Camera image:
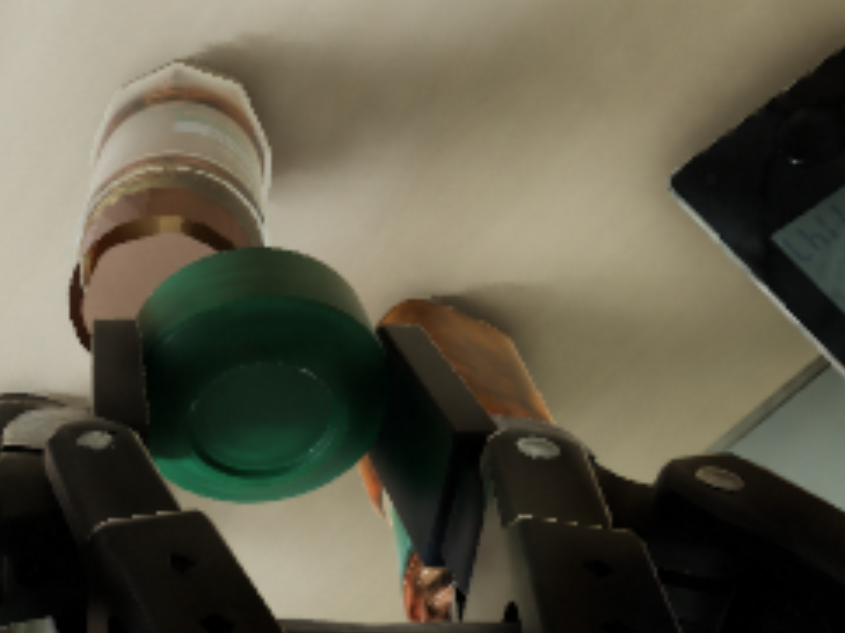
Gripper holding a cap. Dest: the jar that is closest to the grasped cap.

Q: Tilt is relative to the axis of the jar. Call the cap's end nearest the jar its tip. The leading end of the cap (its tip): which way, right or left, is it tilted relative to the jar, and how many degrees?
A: Left, 6°
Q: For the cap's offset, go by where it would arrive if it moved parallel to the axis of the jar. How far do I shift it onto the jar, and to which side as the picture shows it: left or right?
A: 15.4 mm to the left
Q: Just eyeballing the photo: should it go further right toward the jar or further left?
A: It should go further left.
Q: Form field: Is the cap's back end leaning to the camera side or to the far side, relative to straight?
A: The back end leans 8° to the far side.
